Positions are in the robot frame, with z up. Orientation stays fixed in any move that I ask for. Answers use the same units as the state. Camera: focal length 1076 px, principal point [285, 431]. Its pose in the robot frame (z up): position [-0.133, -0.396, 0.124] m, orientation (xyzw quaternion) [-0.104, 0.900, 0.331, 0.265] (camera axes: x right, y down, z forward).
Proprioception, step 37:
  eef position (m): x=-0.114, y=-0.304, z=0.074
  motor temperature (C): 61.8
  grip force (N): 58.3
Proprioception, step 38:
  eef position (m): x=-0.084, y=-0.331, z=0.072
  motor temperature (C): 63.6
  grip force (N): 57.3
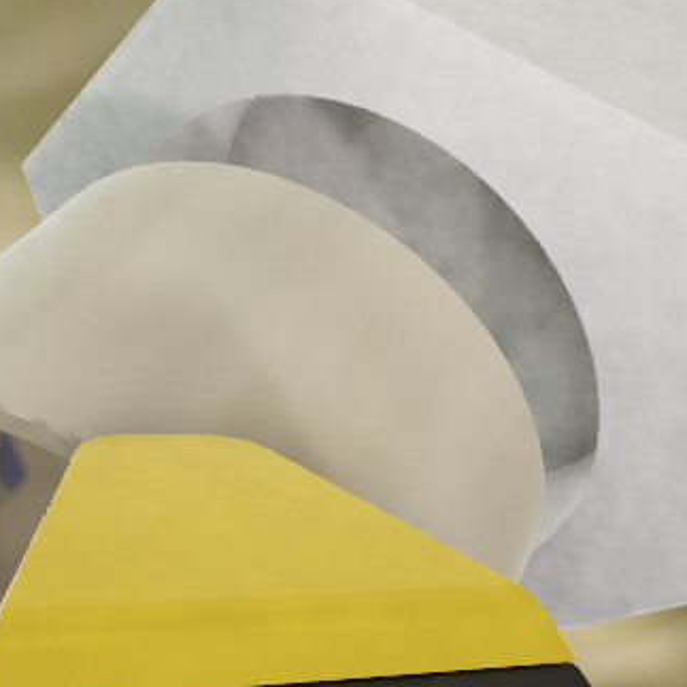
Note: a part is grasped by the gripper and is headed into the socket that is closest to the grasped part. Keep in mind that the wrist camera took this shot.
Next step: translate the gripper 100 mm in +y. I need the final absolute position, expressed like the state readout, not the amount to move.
x=-0.084, y=-0.231, z=0.072
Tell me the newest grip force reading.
57.3 N
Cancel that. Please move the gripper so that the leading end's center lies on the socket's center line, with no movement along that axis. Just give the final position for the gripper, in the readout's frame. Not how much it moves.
x=-0.084, y=-0.331, z=0.072
